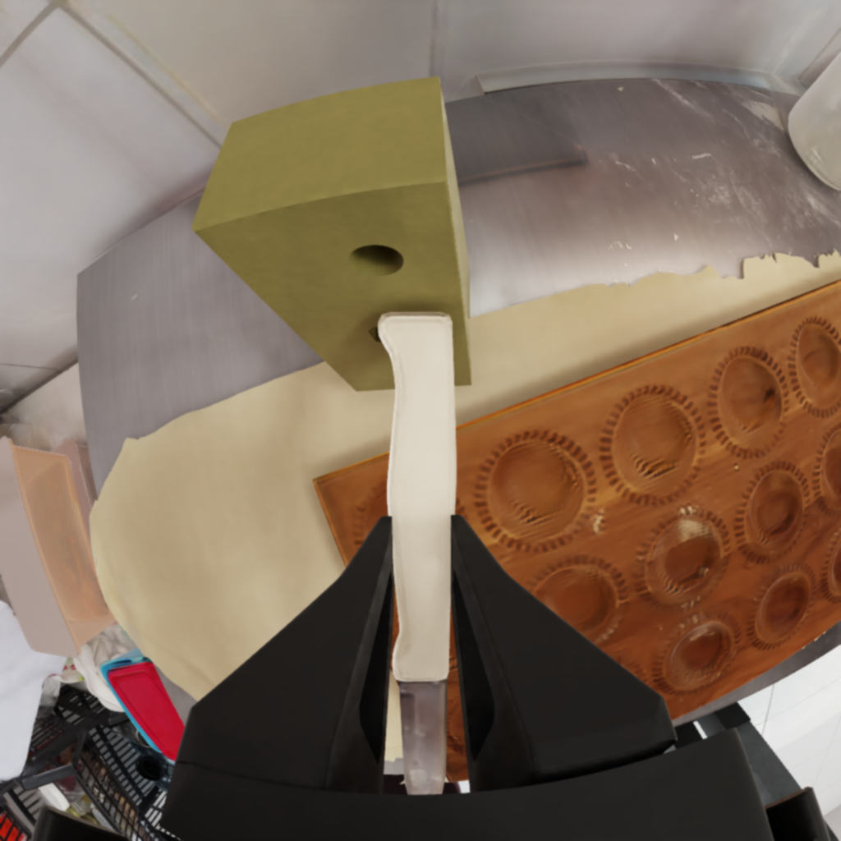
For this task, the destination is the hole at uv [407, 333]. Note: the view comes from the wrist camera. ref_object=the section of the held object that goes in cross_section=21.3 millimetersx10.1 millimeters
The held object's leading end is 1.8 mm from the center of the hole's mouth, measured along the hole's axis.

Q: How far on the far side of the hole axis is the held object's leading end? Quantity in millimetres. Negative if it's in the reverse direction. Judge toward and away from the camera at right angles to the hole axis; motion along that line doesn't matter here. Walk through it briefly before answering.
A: Leading end at (416, 315), hole at (407, 333)
Gap along the axis ≈ 1.8 mm
Pushed straight in, it lands at (416, 309)
Its miss has a component of 23.4 px nearer to the camera
Scale that way ≈ 1.44 px/mm
Offset = 23.4 / 1.44 = 16.2 mm
Answer: -16.2
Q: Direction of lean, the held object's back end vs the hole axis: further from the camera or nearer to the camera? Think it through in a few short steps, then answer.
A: If it were straight, the held object would be seen about 63° from end-on
It's seen about 70° from end-on
Its back end leans 70 - 63 = 7° further from the camera, so its leading end points nearer to the camera
Answer: Further
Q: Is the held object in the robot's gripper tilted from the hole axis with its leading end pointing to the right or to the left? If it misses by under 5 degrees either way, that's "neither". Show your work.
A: Leading end at (416, 315)
50 mm back along its center line: (416, 493)
If it were straight, that would be at (417, 494)
The difference has a component of 0.4 px to the left
At about 3.8 px/mm, that's 0.4 / 3.8 = 0.1 mm
Its back end leans asin(0.1 / 50) = 0° that way
Answer: neither
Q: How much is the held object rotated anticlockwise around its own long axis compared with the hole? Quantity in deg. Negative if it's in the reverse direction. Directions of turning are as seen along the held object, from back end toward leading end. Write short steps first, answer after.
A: Across its leading end, its midline runs from (381, 315) to (450, 315)
Matched to the hole, that would run from (382, 317) to (450, 313)
So it's rolled about 10° clockwise
Answer: -10
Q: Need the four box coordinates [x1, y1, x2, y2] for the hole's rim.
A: [367, 322, 446, 343]
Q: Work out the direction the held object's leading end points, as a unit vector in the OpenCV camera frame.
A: [0.00, -1.00, 0.09]
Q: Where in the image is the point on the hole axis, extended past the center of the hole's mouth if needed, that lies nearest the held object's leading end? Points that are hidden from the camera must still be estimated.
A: (407, 338)
